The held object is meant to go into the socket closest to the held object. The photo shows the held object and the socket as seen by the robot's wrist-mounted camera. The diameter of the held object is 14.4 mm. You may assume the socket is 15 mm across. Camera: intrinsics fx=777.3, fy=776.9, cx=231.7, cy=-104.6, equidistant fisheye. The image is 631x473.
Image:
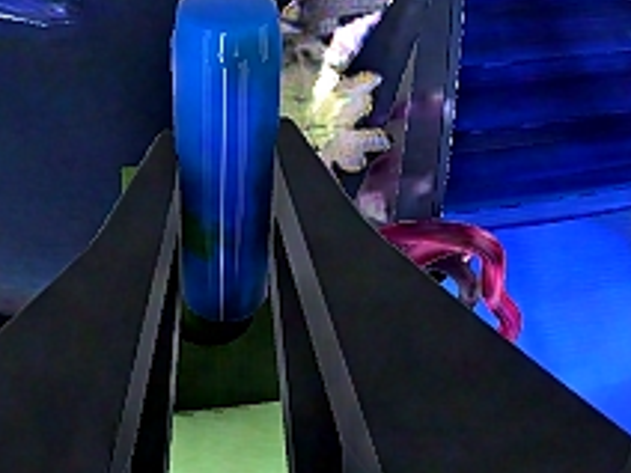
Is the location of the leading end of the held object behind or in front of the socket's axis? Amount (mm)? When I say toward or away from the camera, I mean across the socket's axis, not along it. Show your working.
Leading end at (224, 294), socket at (209, 309)
Gap along the axis ≈ 1.7 mm
Pushed straight in, it lands at (224, 299)
Its miss has a component of 9.1 px away from the viewer
Scale that way ≈ 4.74 px/mm
Offset = 9.1 / 4.74 = 1.9 mm
Answer: behind, 1.9 mm

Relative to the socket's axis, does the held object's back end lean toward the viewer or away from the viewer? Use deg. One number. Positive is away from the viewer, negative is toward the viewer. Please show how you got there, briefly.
If it were straight, the held object would be seen about 35° from end-on
It's seen about 39° from end-on
Its back end leans 39 - 35 = 4° away from the viewer, so its leading end points toward the viewer
Answer: 4

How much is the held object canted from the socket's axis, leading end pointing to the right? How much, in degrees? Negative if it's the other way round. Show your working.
Leading end at (224, 294)
50 mm back along its center line: (226, 48)
If it were straight, that would be at (222, 64)
The difference has a component of 4.6 px to the right
At about 7.85 px/mm, that's 4.6 / 7.85 = 0.6 mm
Its back end leans asin(0.6 / 50) = 1° that way, so its leading end points to the left
Answer: -1

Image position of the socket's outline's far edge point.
(208, 274)

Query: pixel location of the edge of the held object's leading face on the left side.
(182, 294)

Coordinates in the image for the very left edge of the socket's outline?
(163, 309)

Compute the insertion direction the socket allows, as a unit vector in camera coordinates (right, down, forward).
[0.00, 0.90, 0.44]

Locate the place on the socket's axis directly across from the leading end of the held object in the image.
(209, 303)
